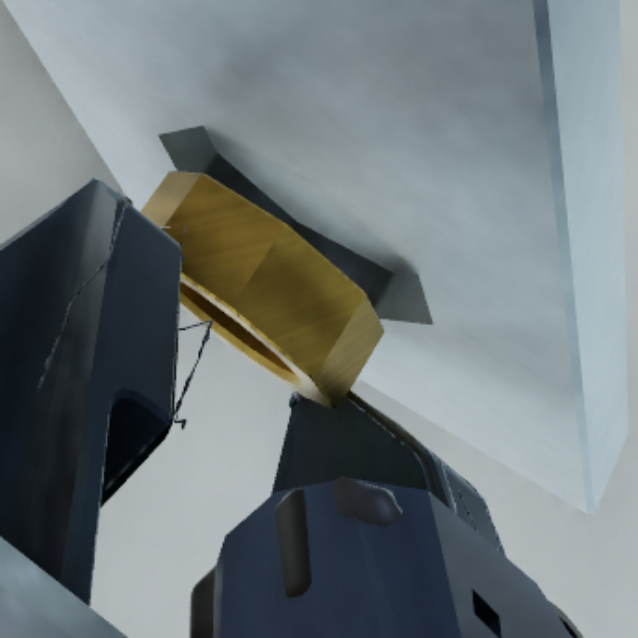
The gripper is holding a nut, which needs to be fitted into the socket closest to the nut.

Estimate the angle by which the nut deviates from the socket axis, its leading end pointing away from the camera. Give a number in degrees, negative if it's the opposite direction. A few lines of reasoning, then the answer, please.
Leading end at (275, 247)
10 mm back along its center line: (223, 325)
If it were straight, that would be at (226, 326)
The difference has a component of 1.4 px farther from the camera
At about 1.8 px/mm, that's 1.4 / 1.8 = 0.8 mm
Its back end leans asin(0.8 / 10) = 5° that way, so its leading end points closer to the camera
So: -5

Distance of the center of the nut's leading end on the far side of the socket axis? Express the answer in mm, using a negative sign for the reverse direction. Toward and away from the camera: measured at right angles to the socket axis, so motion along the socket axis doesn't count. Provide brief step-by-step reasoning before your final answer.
Leading end at (275, 247), socket at (291, 227)
Gap along the axis ≈ 1.6 mm
Pushed straight in, it lands at (283, 235)
Its miss has a component of 11.3 px farther from the camera
Scale that way ≈ 2.48 px/mm
Offset = 11.3 / 2.48 = 4.6 mm
So: 4.6

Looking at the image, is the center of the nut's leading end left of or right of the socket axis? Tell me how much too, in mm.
0.3 mm left
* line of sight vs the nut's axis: 80°
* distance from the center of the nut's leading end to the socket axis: 4.6 mm
